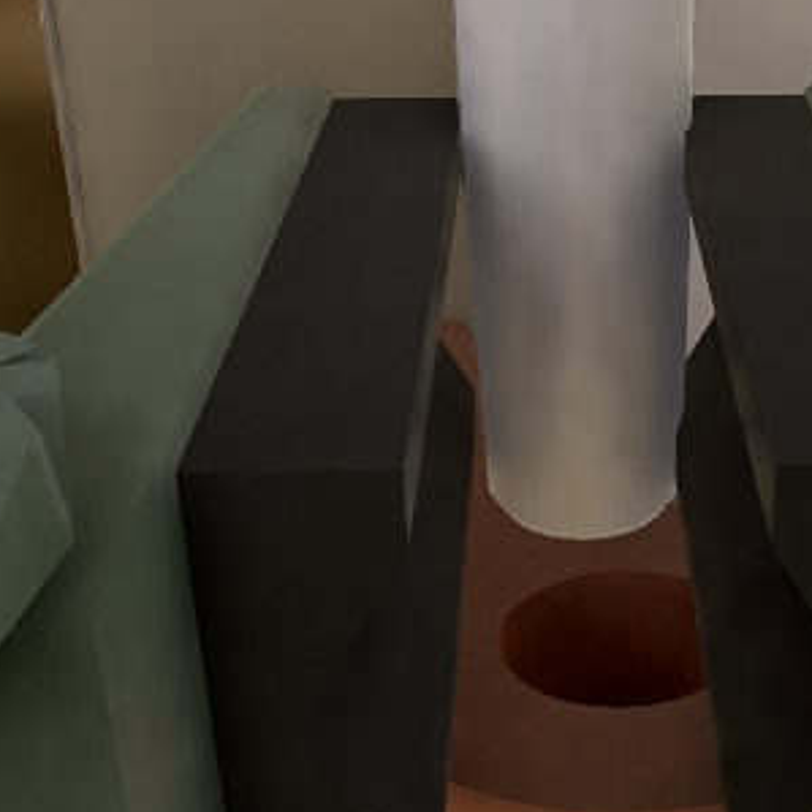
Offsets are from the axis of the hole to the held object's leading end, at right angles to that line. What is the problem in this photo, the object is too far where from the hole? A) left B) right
A

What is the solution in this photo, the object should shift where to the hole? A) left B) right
B

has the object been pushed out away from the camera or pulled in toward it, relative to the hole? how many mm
pulled in toward the camera, 2.7 mm
